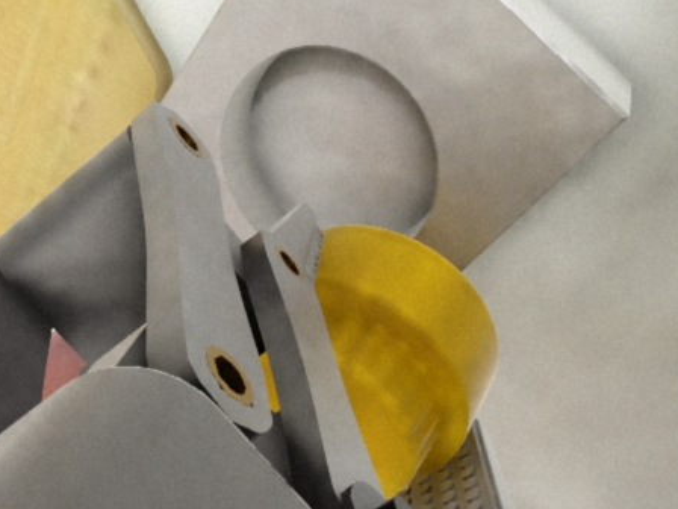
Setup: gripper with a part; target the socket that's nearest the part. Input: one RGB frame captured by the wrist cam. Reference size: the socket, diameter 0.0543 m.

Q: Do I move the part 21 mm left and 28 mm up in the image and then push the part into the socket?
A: No. Tilt the part's back end 8 degrees right and 10 degrees up in the image, pivoting on its leading end. Then make that move, and guide it straight in.
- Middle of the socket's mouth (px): (325, 165)
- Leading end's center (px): (384, 327)
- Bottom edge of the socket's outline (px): (327, 268)
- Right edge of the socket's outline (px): (437, 177)
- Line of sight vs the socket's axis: 27 degrees
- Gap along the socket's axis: 22 mm
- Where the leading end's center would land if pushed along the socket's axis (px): (408, 283)
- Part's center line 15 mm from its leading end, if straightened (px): (364, 362)
